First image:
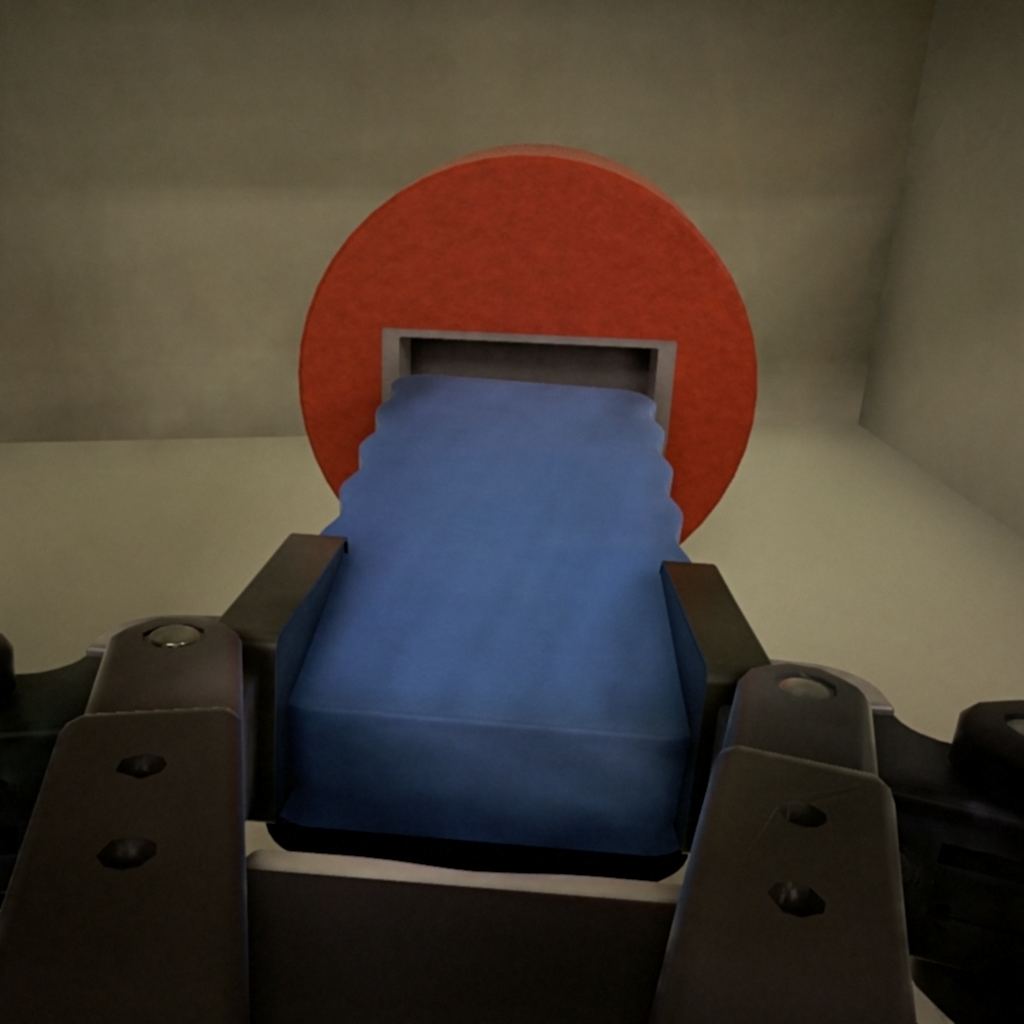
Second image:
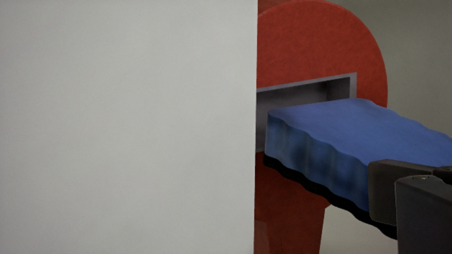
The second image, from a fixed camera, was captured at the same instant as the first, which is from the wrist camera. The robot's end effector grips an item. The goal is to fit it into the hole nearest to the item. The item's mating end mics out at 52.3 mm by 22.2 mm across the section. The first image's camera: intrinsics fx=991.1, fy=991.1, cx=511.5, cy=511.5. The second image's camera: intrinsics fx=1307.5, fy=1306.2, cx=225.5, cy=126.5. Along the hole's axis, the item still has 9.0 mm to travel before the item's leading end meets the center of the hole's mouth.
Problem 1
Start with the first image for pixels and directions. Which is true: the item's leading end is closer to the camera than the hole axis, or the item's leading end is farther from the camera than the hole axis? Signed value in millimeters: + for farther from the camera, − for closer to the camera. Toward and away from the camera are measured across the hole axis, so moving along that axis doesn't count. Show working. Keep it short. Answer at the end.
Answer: The first image: leading end at [519, 430], hole at [525, 398]
The second image: leading end at [308, 128], hole at [297, 113]
Let g be the gap along the axis, d the offset away from the first image's camera, and s the offset to the right in the first image
s ≈ -0.3 mm
In the first image it looks 6.7 mm out along the axis: 0.3 g + 0.95 d = 6.7
In the second image it looks 6.5 mm out along the axis: 0.62 g + 0.28 d + 0.73 s = 6.5
Solving: g = 8.9 mm, d = 4.2 mm
Answer: +4.2

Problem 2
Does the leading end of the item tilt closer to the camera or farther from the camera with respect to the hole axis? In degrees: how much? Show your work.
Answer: If it were straight, the item would be seen about 19° from end-on
It's seen about 23° from end-on
Its rear end leans 23 - 19 = 4° farther from the camera, so its leading end points closer to the camera
Answer: 4° closer

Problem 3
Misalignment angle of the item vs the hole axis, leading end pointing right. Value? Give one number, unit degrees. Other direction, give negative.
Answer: -1

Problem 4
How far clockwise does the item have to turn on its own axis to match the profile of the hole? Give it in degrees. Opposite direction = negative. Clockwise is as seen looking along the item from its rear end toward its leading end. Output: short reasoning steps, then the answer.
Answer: Across its leading end, its midline runs from [410, 422] to [628, 439]
Matched to the hole, that would run from [410, 425] to [628, 436]
So it's rolled about 2° clockwise
Answer: -2
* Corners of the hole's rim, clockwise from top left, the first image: [397, 336], [658, 348], [648, 458], [399, 446]
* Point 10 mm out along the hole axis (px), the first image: [523, 413]
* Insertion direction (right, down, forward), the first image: [0.05, -0.41, 0.91]
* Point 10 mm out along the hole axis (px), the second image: [311, 118]
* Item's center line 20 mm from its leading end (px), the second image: [337, 142]
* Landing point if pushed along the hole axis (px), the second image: [296, 122]
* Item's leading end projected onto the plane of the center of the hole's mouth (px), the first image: [521, 417]
